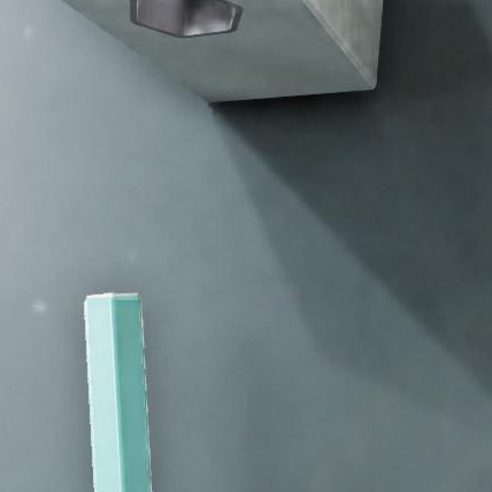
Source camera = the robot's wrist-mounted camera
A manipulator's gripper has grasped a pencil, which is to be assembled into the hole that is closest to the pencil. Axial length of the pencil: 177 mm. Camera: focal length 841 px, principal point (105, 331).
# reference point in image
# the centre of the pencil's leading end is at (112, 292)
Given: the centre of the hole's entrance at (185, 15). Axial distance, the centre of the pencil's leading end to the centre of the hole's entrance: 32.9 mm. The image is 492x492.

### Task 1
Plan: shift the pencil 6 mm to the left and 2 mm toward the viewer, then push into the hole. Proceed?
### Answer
Not yet. That move goes the wrong way. Tilt the pencil's rear end 8 degrees to the left, pivoting on its leading end. Shift the pencil 6 mm to the right and 2 mm toward the viewer. Then guide it straight in.
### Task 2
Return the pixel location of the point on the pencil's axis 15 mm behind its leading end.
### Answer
(119, 418)
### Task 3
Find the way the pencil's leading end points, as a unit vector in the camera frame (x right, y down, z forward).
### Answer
[-0.05, -1.00, -0.01]
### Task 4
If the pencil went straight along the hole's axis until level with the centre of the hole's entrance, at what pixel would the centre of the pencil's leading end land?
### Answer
(135, 18)
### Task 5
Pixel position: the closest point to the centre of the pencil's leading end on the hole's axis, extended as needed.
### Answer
(161, 296)
